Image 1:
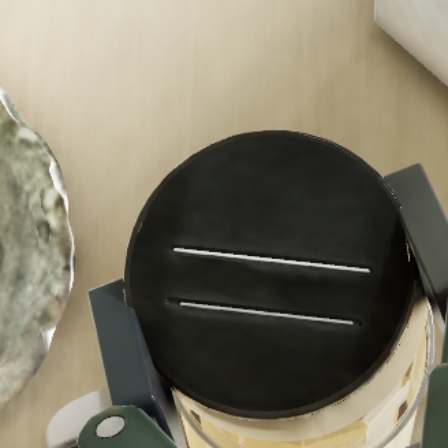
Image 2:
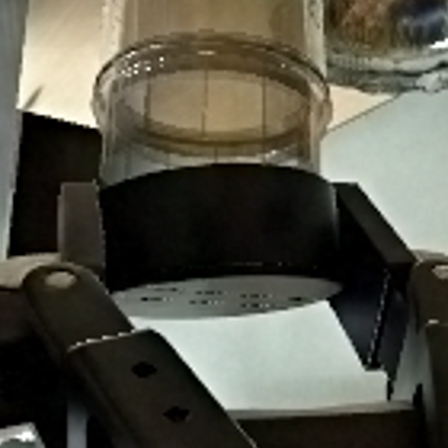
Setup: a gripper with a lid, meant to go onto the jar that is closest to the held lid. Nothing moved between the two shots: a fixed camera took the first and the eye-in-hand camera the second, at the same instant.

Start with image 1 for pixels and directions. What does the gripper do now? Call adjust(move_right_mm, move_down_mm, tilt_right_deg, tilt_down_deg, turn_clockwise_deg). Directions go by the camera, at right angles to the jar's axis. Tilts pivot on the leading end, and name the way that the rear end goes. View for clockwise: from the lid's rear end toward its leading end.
adjust(2.2, 3.3, 7, -1, 0)
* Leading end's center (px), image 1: (284, 298)
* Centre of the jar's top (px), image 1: (297, 321)
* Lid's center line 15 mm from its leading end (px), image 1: (272, 278)
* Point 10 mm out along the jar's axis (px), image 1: (296, 308)
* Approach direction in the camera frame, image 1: [0.02, 0.27, 0.96]
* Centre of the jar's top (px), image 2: (209, 179)
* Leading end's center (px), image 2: (210, 203)
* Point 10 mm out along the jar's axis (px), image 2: (208, 228)
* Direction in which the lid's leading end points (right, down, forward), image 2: [-0.02, -0.97, 0.24]
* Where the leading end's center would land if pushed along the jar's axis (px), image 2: (210, 186)
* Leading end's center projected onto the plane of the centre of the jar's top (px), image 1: (284, 302)
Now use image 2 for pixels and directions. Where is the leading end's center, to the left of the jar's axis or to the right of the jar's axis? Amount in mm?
Right, 0.3 mm
